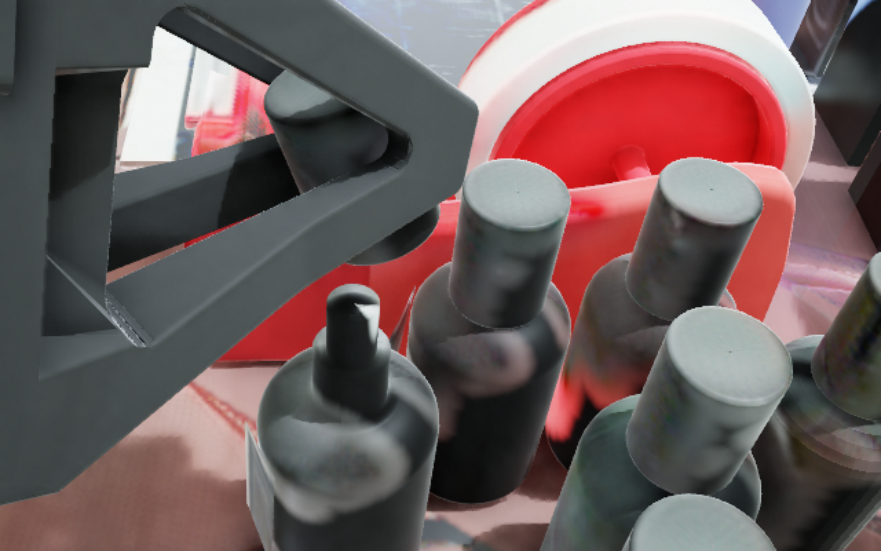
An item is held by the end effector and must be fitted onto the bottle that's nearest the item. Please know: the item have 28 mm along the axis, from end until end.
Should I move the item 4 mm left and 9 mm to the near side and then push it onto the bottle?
Not yet. Swing the item's back end 19 degrees right and 4 degrees to the near side, pivoting on its lower end. Then make that move, and slide it straight on.
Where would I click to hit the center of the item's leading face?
(381, 225)
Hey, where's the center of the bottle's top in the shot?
(353, 303)
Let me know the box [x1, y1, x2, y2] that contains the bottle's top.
[326, 283, 380, 323]
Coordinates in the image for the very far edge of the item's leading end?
(384, 188)
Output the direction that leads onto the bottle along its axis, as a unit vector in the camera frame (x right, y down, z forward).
[-0.09, 0.70, 0.71]
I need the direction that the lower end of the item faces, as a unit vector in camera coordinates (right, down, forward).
[0.23, 0.72, 0.65]
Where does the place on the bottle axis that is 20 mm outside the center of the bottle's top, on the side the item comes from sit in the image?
(356, 214)
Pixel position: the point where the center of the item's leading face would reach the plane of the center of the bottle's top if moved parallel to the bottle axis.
(379, 265)
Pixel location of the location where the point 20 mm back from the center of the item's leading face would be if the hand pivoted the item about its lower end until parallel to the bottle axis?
(387, 128)
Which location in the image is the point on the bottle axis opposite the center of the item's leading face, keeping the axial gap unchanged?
(354, 262)
